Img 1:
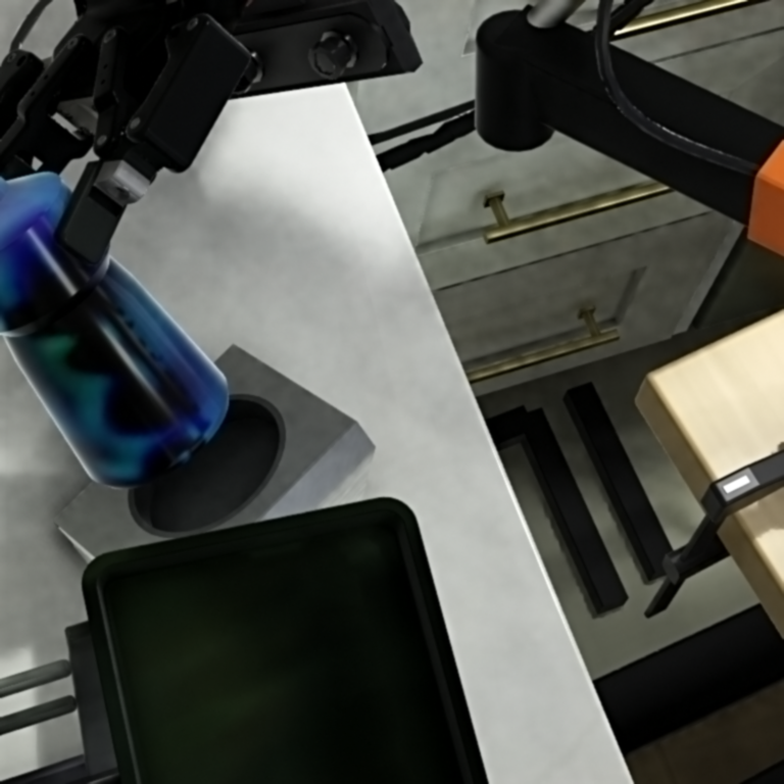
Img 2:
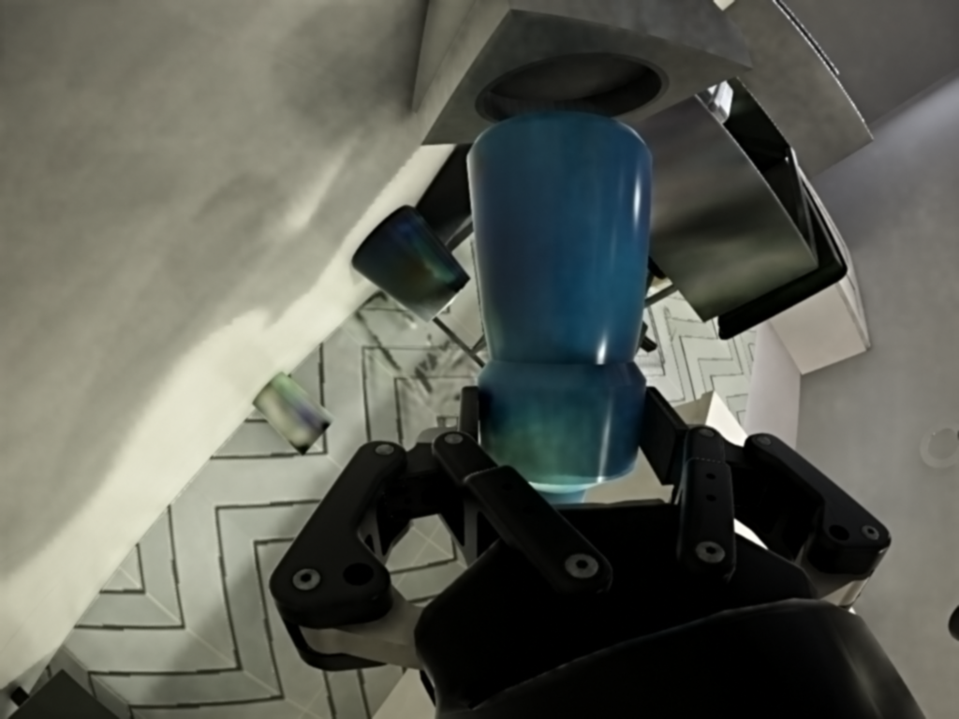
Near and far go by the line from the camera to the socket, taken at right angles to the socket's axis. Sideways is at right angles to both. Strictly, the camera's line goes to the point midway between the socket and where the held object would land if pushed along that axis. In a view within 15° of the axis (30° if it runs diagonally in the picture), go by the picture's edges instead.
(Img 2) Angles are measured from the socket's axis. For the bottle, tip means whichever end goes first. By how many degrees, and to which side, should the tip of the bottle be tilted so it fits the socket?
6° to the left
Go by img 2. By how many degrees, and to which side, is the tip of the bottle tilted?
6° to the right
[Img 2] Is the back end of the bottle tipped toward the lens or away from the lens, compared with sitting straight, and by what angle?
Toward the lens, 8°
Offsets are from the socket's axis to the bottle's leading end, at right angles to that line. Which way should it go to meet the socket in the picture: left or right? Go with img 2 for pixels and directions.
Right
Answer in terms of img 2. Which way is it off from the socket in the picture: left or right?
Left
